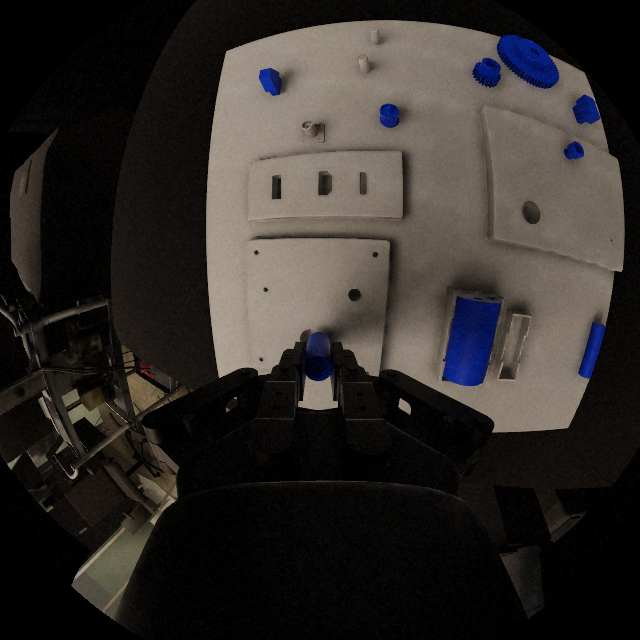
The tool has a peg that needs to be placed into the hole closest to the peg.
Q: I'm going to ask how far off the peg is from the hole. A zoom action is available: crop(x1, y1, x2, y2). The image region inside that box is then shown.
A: crop(270, 300, 370, 400)
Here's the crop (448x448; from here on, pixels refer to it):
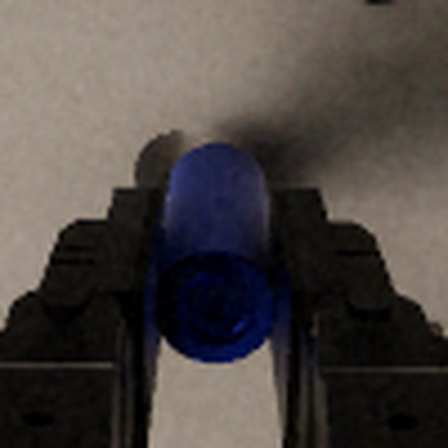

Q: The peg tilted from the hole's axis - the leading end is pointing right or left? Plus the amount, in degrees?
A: Left, 15 degrees

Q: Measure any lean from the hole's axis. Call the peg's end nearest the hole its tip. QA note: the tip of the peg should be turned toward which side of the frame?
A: Right

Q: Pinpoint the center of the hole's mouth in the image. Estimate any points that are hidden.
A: (181, 179)

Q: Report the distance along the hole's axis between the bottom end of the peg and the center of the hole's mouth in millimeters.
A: 2.9 mm

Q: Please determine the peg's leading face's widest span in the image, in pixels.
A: 96 px

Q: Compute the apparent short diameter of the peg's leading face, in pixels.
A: 90 px

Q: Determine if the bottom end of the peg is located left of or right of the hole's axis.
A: Right

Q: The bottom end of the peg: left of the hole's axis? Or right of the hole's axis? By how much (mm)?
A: Right, 7.2 mm

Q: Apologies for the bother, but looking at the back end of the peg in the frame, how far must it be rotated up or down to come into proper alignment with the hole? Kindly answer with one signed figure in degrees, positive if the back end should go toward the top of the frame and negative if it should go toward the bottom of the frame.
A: -2°

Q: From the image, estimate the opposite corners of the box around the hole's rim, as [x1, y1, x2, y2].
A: [135, 132, 230, 225]

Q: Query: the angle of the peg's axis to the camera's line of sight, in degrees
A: 19 degrees

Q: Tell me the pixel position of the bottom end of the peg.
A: (217, 187)

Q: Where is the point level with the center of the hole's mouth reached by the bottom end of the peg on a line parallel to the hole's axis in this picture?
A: (221, 181)

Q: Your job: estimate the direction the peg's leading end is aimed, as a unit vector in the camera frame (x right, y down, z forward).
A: [0.00, -0.24, 0.97]
